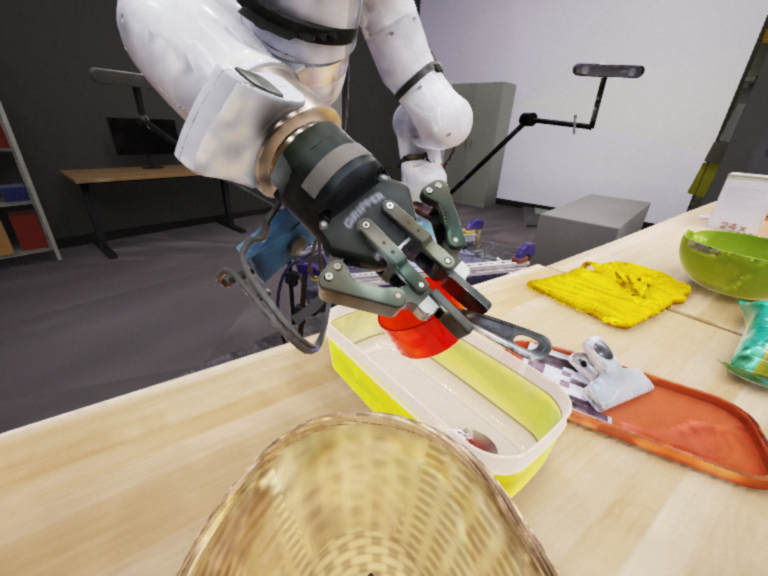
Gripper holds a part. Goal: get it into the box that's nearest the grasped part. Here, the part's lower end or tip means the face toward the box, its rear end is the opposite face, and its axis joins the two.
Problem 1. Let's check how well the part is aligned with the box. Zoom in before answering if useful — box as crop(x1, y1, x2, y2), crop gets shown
crop(240, 176, 640, 576)
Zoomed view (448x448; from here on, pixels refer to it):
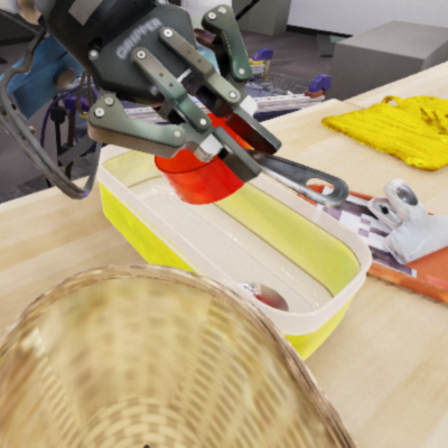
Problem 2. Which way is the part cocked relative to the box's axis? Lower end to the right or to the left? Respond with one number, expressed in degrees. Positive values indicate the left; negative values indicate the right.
-29
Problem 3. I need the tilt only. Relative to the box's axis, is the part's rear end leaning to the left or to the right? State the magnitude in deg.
left, 29 deg
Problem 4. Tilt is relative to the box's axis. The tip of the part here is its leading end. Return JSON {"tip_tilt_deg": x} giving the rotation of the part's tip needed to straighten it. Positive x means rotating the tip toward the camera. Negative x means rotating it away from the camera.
{"tip_tilt_deg": 10}
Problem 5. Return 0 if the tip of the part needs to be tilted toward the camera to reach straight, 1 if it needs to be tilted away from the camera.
0
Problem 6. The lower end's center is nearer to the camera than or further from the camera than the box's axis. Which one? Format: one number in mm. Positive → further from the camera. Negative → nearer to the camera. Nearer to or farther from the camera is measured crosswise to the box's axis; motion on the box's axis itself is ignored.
-0.2
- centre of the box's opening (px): (211, 193)
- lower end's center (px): (214, 173)
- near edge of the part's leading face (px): (214, 204)
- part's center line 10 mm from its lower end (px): (209, 164)
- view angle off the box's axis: 55 deg
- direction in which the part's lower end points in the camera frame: [0.47, 0.77, 0.43]
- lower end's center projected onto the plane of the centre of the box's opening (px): (211, 193)
